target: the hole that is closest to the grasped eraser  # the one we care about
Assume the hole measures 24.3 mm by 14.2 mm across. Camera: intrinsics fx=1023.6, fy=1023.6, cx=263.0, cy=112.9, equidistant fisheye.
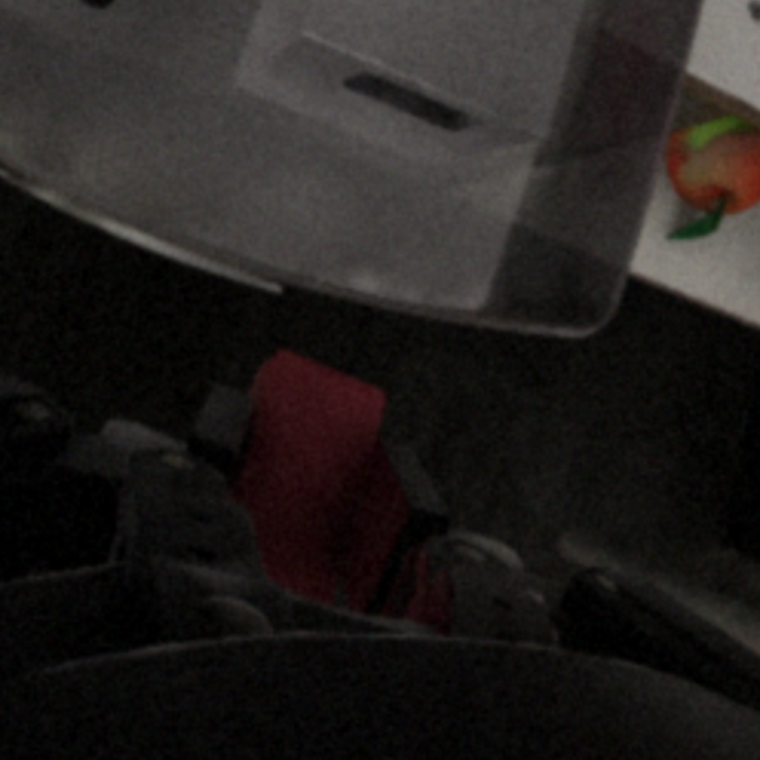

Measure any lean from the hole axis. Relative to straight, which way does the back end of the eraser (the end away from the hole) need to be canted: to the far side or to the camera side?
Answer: Far side
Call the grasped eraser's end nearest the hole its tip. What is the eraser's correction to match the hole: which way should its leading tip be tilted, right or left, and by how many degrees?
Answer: Right, 2.7 degrees
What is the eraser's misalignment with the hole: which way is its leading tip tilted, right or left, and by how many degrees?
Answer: Left, 2.7 degrees
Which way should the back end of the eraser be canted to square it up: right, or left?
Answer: It should be canted left.
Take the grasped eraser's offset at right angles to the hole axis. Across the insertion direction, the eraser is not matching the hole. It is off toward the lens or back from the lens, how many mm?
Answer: Back from the lens, 7.7 mm.
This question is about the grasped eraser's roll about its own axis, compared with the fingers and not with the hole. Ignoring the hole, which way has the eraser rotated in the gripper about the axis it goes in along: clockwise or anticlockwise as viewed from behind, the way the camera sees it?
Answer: clockwise
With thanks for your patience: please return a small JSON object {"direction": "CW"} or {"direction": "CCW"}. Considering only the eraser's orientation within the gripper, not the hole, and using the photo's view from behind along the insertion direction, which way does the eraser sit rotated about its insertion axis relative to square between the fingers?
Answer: {"direction": "CW"}
